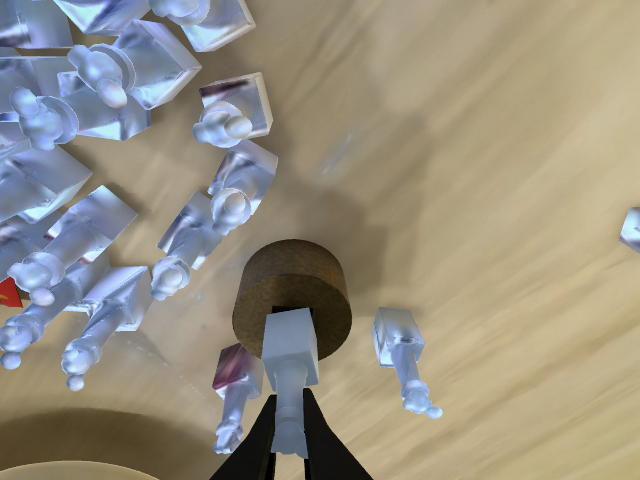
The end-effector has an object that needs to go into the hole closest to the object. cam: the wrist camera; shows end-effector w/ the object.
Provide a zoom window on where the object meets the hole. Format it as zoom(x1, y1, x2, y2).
zoom(170, 230, 420, 480)
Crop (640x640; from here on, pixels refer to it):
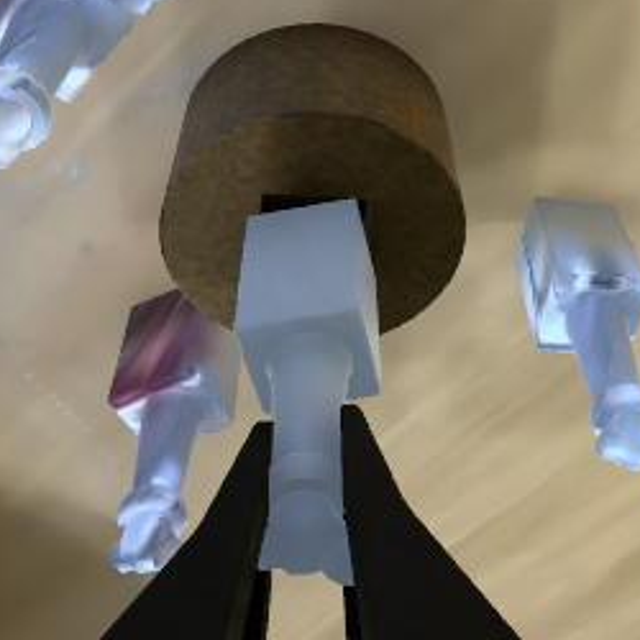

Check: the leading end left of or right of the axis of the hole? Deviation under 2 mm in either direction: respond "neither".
neither

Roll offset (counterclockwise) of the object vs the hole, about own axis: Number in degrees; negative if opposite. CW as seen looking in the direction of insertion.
+17

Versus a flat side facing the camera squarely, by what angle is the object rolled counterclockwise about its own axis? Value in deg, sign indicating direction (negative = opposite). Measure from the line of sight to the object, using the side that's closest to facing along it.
+14

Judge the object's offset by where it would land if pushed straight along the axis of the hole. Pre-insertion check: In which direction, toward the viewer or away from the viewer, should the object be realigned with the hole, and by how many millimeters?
Toward the viewer, 1.5 mm

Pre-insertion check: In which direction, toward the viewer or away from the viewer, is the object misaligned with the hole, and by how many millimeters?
Away from the viewer, 1.5 mm

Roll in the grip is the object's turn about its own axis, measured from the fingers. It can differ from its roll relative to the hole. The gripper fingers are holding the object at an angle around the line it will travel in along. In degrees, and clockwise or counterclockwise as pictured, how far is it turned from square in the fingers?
12 degrees, counterclockwise

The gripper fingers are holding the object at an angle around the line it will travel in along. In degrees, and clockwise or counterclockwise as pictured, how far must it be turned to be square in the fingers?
12 degrees, clockwise

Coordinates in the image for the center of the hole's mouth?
[314, 240]

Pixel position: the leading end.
[312, 247]

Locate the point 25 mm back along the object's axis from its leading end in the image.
[310, 332]

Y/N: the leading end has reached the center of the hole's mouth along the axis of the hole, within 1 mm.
yes

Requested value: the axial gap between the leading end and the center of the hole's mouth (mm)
0.5

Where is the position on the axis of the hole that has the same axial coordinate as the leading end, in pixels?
[314, 242]

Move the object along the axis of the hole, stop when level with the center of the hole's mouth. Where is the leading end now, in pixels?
[313, 245]

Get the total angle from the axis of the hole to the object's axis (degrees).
1
